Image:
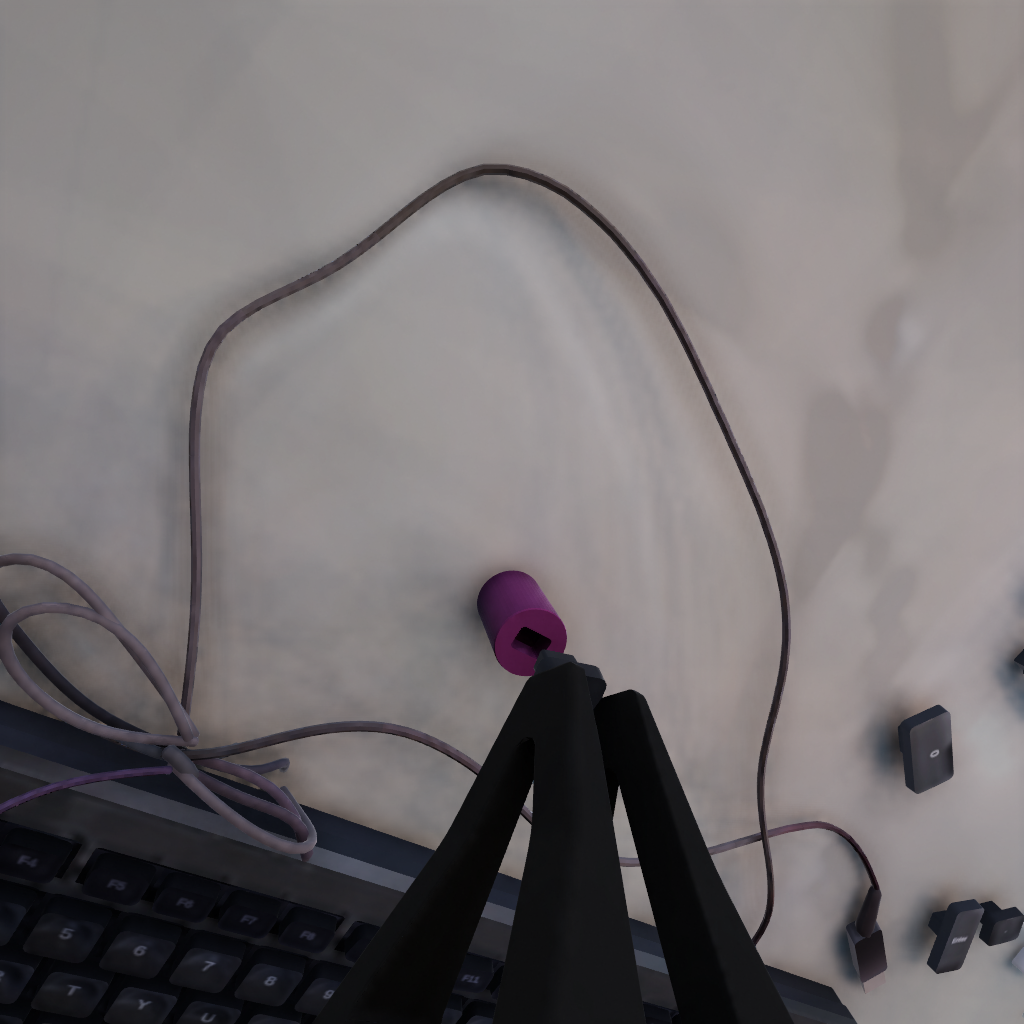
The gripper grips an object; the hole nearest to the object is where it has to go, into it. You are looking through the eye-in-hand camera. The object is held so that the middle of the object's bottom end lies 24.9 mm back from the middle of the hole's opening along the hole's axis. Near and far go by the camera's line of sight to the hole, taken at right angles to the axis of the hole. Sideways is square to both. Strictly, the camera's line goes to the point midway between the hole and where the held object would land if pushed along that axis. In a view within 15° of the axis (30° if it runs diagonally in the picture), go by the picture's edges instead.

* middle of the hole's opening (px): [531, 643]
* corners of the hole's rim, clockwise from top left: [523, 625], [552, 640], [539, 660], [509, 646]
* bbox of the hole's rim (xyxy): [509, 625, 552, 660]
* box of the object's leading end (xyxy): [532, 648, 575, 676]
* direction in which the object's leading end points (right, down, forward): [-0.24, -0.34, 0.91]
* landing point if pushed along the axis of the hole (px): [526, 612]
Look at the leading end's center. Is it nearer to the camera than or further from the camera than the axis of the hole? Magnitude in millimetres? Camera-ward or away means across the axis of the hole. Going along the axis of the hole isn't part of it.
nearer, 8.8 mm
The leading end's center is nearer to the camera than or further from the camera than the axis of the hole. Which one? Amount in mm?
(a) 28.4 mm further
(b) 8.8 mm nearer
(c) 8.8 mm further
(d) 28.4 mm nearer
b
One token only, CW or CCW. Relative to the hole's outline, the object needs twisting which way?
CW
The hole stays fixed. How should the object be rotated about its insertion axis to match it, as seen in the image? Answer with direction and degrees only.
clockwise 13 degrees
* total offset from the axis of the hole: 9.2 mm
